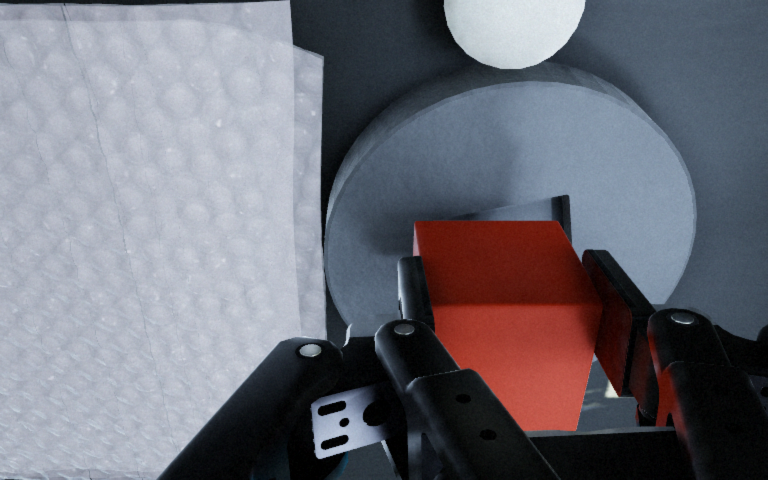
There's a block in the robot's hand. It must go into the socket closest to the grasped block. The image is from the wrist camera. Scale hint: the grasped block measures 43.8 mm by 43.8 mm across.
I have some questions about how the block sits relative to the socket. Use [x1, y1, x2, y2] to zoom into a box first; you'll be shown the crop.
[290, 30, 690, 430]
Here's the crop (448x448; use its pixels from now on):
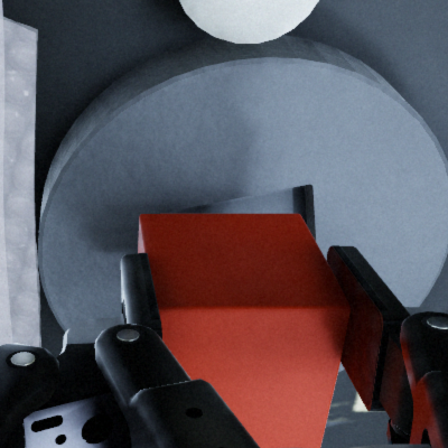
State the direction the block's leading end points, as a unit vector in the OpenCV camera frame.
[-0.03, -0.50, 0.86]
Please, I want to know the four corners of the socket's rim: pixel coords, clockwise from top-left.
(162, 213), (312, 183), (319, 299), (184, 323)
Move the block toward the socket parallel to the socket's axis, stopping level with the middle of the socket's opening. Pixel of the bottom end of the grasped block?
(201, 235)
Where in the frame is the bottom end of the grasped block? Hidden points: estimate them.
(213, 279)
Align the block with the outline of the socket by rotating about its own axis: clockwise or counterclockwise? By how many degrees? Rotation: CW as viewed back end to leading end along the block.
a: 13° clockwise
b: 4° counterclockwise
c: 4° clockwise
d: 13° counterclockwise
d
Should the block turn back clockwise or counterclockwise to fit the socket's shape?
counterclockwise
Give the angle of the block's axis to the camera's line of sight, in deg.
35°
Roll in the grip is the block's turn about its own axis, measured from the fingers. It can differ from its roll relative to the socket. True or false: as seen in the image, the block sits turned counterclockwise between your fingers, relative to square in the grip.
False
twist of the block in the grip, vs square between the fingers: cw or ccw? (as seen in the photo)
cw
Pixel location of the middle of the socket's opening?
(244, 258)
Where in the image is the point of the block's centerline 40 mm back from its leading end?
(239, 374)
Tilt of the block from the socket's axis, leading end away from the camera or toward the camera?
Away
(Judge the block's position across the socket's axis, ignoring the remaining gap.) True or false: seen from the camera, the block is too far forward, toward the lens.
True
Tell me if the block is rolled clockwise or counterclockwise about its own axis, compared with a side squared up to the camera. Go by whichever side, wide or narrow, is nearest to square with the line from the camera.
Clockwise
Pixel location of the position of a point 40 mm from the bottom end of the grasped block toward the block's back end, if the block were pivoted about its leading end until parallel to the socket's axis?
(238, 382)
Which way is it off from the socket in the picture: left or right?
Left
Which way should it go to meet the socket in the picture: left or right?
Right
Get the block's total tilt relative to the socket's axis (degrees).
4°
